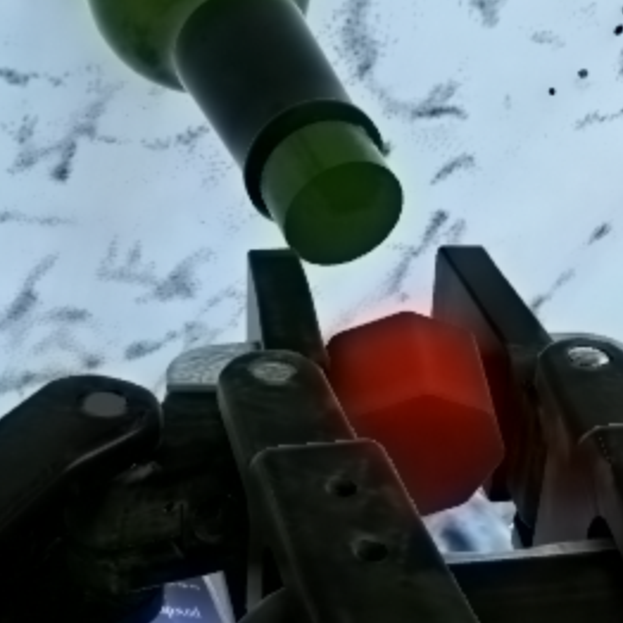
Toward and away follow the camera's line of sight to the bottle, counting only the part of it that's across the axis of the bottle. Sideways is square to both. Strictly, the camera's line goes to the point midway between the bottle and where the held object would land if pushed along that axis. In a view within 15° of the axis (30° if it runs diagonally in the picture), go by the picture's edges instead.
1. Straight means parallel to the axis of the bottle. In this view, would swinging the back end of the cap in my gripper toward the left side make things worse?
Yes

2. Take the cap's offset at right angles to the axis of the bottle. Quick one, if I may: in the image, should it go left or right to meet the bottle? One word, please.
right

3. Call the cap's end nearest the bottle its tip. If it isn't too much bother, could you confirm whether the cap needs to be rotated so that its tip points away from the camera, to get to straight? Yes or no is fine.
No

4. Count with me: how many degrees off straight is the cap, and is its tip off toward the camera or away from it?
9 degrees, away from the camera.

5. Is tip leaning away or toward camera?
away

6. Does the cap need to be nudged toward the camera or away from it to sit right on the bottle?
Away from it

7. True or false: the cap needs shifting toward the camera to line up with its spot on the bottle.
False

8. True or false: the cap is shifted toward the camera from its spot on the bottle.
True
